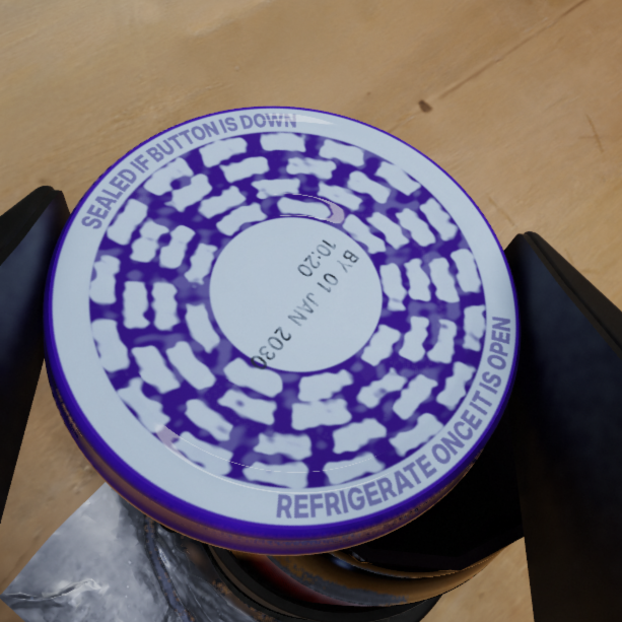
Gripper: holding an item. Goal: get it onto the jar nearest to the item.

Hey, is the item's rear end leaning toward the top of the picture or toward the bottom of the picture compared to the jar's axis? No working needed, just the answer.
Up
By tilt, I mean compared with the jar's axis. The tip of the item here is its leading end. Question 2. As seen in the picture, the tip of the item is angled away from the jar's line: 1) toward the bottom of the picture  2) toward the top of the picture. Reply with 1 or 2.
1
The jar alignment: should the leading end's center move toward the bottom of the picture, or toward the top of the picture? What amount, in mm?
4.0 mm down
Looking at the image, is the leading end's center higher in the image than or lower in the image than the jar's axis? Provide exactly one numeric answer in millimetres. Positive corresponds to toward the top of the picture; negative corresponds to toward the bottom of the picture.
+4.0
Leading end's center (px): [291, 312]
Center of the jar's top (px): [425, 387]
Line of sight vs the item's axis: 26°
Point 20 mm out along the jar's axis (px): [459, 358]
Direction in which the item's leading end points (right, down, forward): [-0.22, 0.52, 0.83]
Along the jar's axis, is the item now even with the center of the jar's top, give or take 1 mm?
No
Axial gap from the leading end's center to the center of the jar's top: 24.3 mm
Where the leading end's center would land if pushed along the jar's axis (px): [276, 356]
